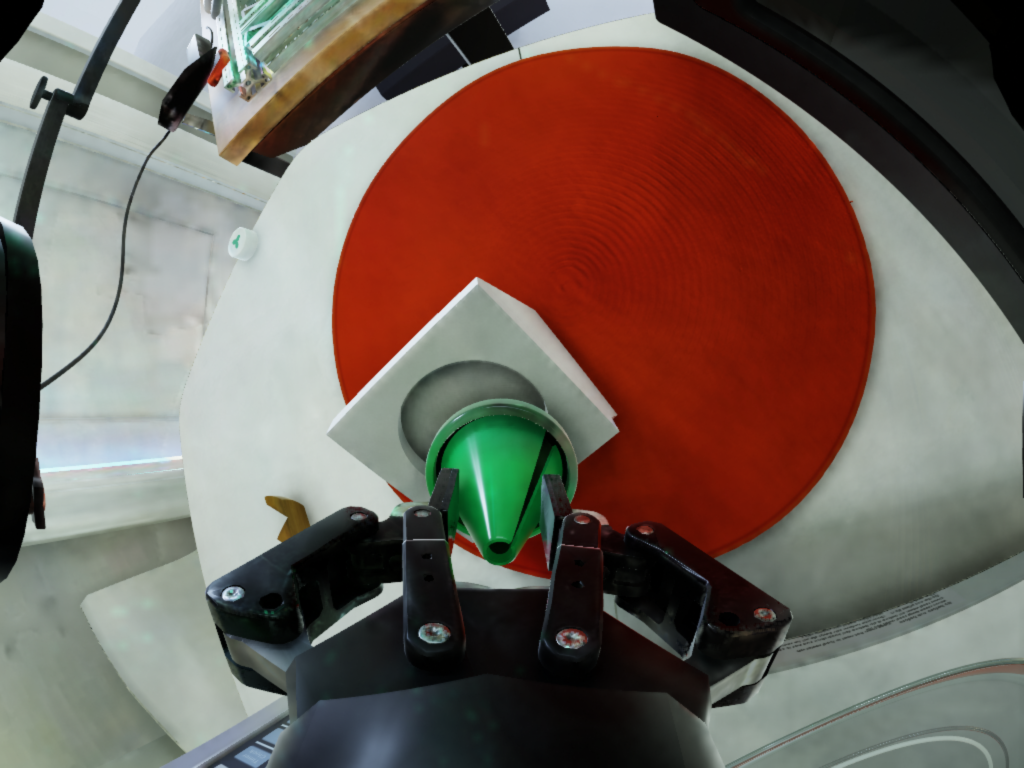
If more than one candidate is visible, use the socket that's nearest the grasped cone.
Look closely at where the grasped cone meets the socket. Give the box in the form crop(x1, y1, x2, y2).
crop(360, 260, 740, 640)
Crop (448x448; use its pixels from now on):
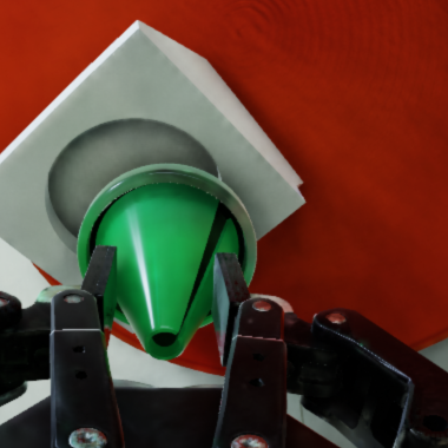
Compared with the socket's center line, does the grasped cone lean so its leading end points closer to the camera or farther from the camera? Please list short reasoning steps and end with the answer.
Leading end at [167, 247]
50 mm back along its center line: [165, 311]
If it were straight, that would be at [179, 336]
The difference has a component of 23.3 px closer to the camera
At about 2.2 px/mm, that's 23.3 / 2.2 = 10.6 mm
Its back end leans asin(10.6 / 50) = 12° that way, so its leading end points farther from the camera
So: farther
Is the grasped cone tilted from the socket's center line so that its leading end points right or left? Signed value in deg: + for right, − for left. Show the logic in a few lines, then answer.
Leading end at [167, 247]
50 mm back along its center line: [165, 311]
If it were straight, that would be at [179, 336]
The difference has a component of 12.0 px left
At about 3.12 px/mm, that's 12.0 / 3.12 = 3.8 mm
Its back end leans asin(3.8 / 50) = 4° that way, so its leading end points right
So: +4
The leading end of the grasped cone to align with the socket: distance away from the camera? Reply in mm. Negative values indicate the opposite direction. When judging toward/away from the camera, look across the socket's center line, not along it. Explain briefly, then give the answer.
Leading end at [167, 247], socket at [134, 201]
Gap along the axis ≈ 8.7 mm
Pushed straight in, it lands at [165, 235]
Its miss has a component of 36.4 px farther from the camera
Scale that way ≈ 2.07 px/mm
Offset = 36.4 / 2.07 = 17.6 mm
So: -17.6
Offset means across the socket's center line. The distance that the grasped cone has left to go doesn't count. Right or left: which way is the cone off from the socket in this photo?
It's off to the right.
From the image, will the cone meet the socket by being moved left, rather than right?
Yes
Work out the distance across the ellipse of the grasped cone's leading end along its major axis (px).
174 px
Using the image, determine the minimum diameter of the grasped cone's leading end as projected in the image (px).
157 px
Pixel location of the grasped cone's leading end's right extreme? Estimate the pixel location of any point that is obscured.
[254, 240]
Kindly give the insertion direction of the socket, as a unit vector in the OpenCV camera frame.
[-0.10, -0.42, 0.90]
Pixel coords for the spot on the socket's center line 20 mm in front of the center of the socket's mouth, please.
[135, 229]
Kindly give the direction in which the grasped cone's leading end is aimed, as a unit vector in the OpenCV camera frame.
[-0.01, -0.23, 0.97]
